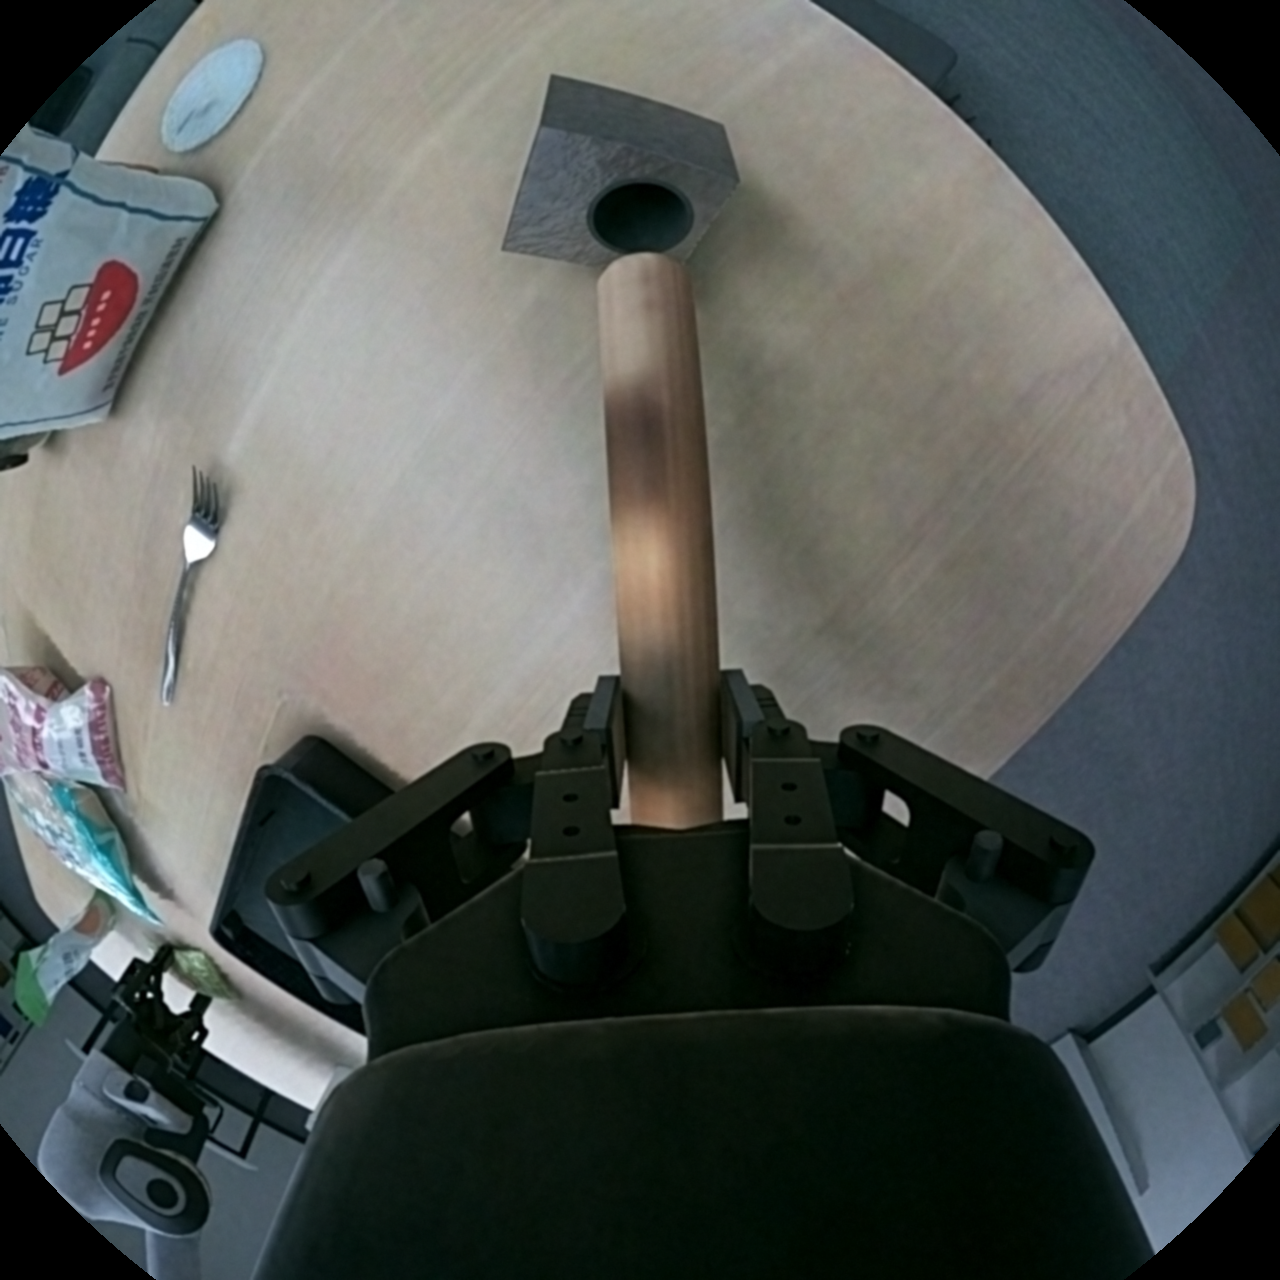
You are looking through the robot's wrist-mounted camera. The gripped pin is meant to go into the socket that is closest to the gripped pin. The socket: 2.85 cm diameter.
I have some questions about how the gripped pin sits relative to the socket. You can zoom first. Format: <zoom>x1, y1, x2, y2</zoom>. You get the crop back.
<zoom>320, 60, 830, 570</zoom>
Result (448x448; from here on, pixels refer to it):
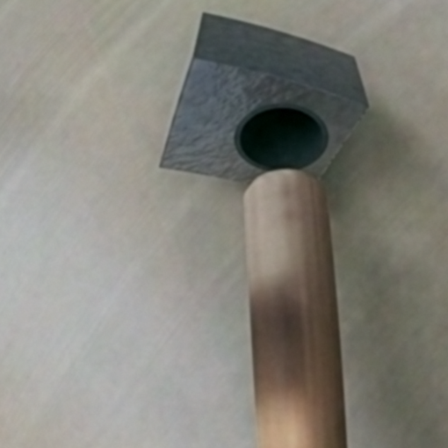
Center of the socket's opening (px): [281, 139]
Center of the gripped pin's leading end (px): [284, 186]
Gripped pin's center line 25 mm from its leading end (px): [289, 252]
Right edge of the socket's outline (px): [323, 138]
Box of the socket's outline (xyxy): [239, 107, 323, 168]
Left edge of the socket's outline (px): [239, 142]
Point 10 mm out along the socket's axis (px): [282, 156]
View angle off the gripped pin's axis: 59.5°
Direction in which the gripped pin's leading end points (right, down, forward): [-0.06, -0.99, -0.13]
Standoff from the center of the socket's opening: 21 mm
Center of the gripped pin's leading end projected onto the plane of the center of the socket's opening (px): [282, 149]

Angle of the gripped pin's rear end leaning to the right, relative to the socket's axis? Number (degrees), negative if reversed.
+1.2

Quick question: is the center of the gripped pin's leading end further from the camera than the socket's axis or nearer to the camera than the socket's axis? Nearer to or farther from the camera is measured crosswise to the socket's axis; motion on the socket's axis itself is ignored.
Further

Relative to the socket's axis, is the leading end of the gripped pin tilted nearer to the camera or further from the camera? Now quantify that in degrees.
16.9° nearer

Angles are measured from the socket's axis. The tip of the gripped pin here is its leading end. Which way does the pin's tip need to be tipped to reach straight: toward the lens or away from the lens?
Away from the lens, by 16.9°.
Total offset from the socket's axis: 5 mm
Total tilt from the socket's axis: 17.0°
